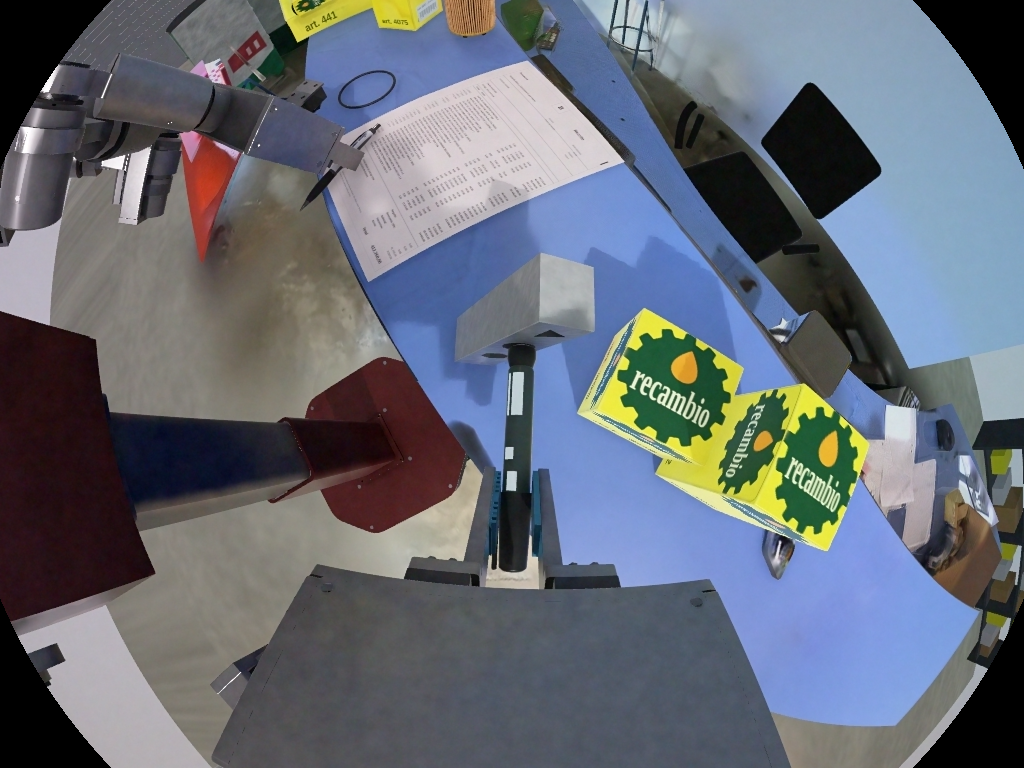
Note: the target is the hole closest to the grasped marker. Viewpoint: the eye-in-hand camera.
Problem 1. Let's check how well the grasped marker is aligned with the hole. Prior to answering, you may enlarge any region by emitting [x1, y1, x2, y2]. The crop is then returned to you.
[470, 320, 590, 440]
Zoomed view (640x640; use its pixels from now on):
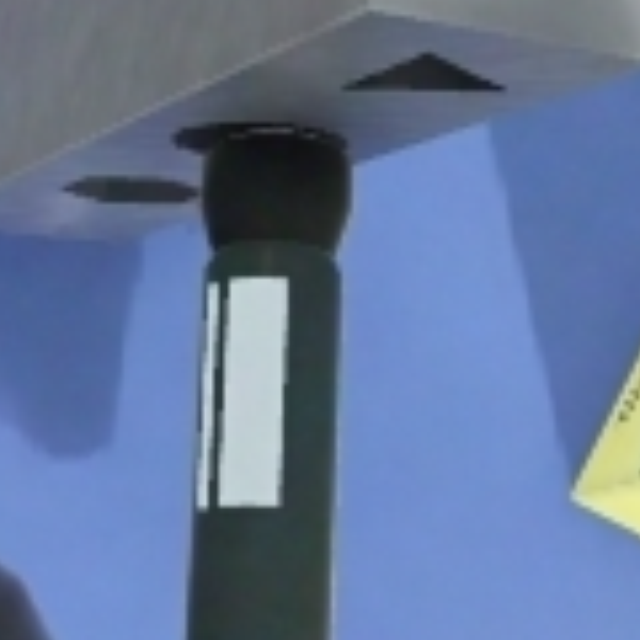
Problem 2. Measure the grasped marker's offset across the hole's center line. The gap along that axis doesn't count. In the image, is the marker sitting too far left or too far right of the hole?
Right
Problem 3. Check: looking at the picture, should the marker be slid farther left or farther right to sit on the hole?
Farther left
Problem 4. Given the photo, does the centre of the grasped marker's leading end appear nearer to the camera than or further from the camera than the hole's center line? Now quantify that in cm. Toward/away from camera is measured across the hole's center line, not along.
Unclear from this view: somewhere between 1.10 cm nearer and 0.20 cm further. A closer look or another angle would help.
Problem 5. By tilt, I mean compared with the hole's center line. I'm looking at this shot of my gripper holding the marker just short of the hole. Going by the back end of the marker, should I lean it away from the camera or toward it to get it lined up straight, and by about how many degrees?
Away from the camera, 10°
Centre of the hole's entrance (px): [260, 142]
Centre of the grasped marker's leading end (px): [278, 148]
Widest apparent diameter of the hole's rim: 180 px
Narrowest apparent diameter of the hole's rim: 37 px
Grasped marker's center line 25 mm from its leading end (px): [269, 356]
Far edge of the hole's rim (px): [260, 160]
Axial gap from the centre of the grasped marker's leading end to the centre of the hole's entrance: 0.15 cm
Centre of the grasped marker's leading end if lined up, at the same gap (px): [259, 155]
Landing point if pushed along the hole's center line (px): [278, 135]
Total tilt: 10 degrees
